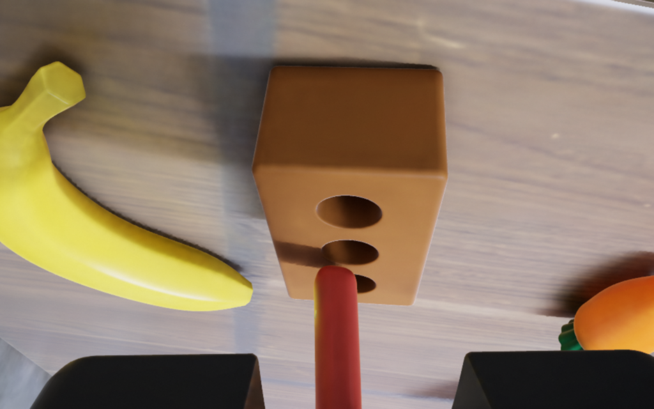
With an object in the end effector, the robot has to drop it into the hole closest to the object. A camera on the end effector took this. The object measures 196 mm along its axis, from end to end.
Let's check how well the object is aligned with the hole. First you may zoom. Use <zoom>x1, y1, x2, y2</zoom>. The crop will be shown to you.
<zoom>190, 149, 450, 409</zoom>
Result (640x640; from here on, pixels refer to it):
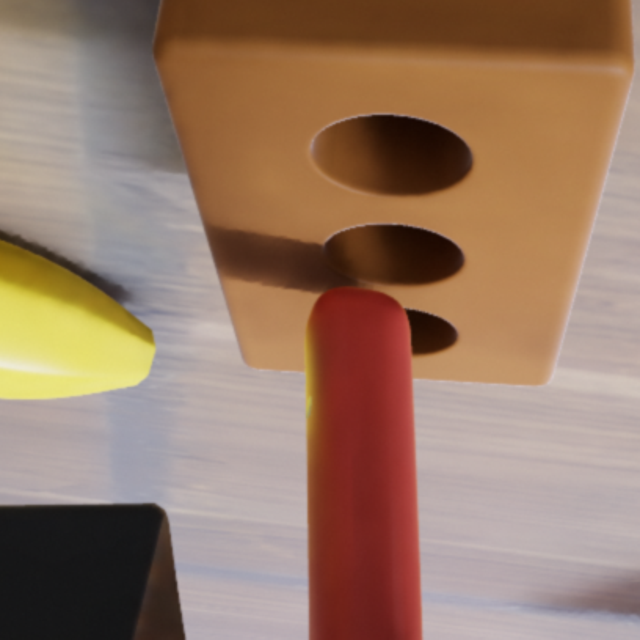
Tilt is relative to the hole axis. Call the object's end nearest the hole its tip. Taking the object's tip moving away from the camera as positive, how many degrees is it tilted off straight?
10°
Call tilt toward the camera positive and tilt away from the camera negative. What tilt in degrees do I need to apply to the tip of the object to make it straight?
+10°
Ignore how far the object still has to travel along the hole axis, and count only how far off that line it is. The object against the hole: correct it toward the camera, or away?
toward the camera
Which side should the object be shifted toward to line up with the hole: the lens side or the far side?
the lens side
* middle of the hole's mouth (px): x=392, y=256
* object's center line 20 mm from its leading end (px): x=348, y=424
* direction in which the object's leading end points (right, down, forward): [0.06, -0.75, 0.66]
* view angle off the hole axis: 64°
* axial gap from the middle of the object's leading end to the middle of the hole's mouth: 4 mm
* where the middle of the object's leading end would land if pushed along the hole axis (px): x=358, y=275
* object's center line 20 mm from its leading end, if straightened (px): x=345, y=434
